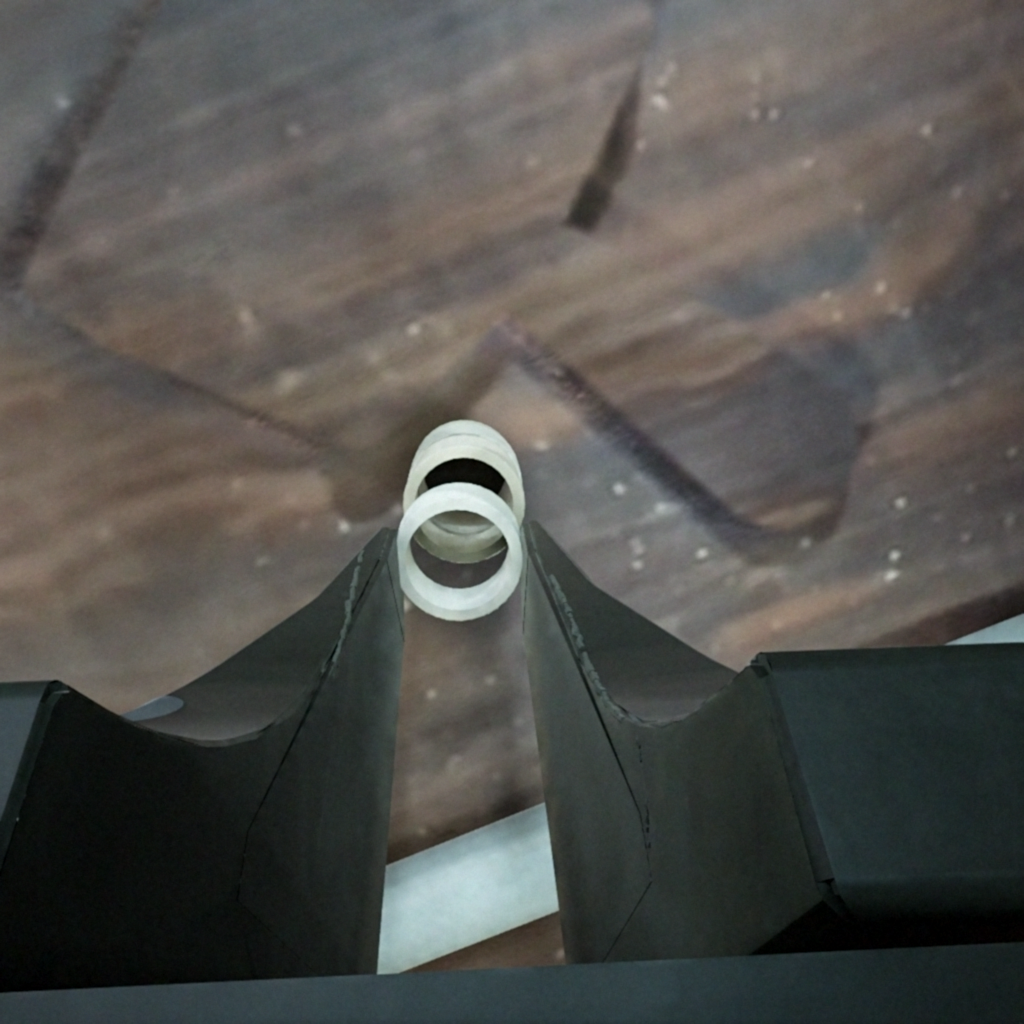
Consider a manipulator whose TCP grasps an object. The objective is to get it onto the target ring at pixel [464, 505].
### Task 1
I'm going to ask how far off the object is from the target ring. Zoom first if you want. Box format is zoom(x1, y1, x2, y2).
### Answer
zoom(270, 390, 580, 700)
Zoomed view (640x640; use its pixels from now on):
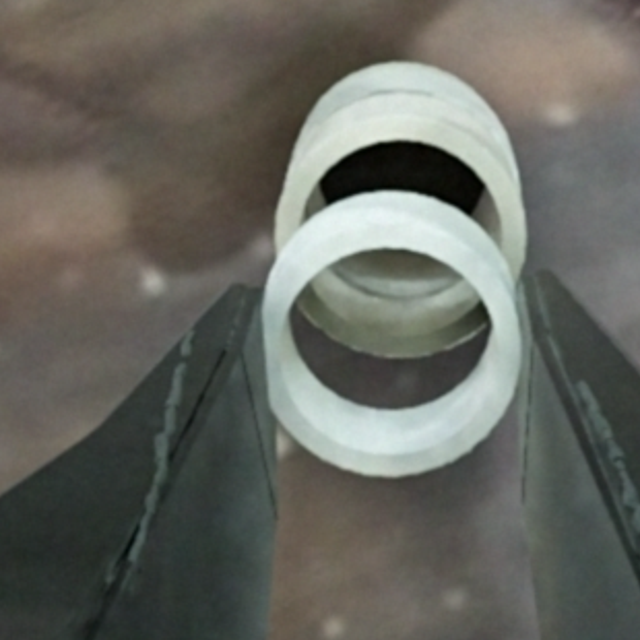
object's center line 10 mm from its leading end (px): (388, 351)

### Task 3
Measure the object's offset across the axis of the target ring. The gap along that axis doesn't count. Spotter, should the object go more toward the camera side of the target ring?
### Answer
Yes

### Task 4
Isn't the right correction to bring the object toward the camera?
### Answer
Yes

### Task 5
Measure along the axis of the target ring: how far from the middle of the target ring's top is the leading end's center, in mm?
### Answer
Unclear when looking along the axis: about 0 to 16 mm. A side view would settle it.
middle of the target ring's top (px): (400, 238)
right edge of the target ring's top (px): (527, 243)
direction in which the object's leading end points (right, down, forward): [-0.04, -0.26, 0.96]
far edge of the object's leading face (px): (386, 433)

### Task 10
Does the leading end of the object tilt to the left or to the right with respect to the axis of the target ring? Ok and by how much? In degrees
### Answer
0 degrees
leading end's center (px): (391, 314)
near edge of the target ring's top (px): (405, 114)
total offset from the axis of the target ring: 6.0 mm
